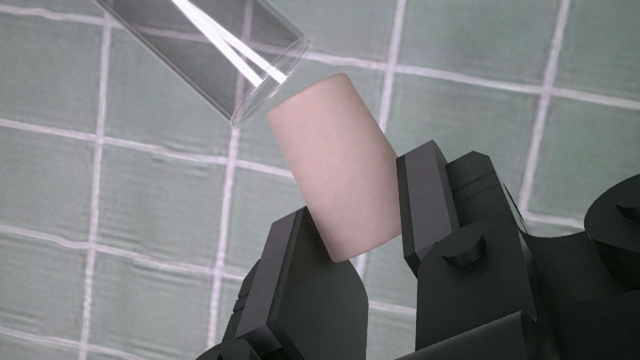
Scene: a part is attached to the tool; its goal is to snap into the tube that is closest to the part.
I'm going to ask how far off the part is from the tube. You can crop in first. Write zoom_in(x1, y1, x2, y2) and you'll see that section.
zoom_in(180, 0, 500, 320)
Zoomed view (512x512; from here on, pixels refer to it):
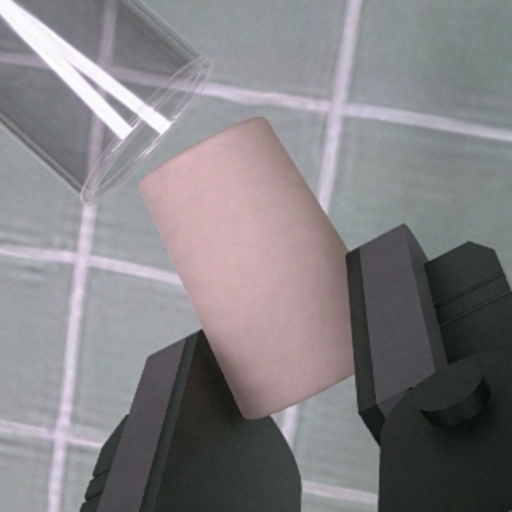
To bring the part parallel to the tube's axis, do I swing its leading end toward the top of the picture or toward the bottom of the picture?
Down
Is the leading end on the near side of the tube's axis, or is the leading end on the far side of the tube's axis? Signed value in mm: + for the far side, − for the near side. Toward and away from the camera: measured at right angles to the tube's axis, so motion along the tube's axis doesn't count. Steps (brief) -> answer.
Leading end at (200, 149), tube at (152, 136)
Gap along the axis ≈ 4.1 mm
Pushed straight in, it lands at (171, 123)
Its miss has a component of 6.0 px to the far side
Scale that way ≈ 1.35 px/mm
Offset = 6.0 / 1.35 = 4.4 mm
=> 4.4
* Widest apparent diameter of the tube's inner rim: 167 px
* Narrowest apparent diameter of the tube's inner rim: 24 px
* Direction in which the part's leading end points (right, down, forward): [-0.47, -0.88, -0.01]
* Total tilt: 20 deg
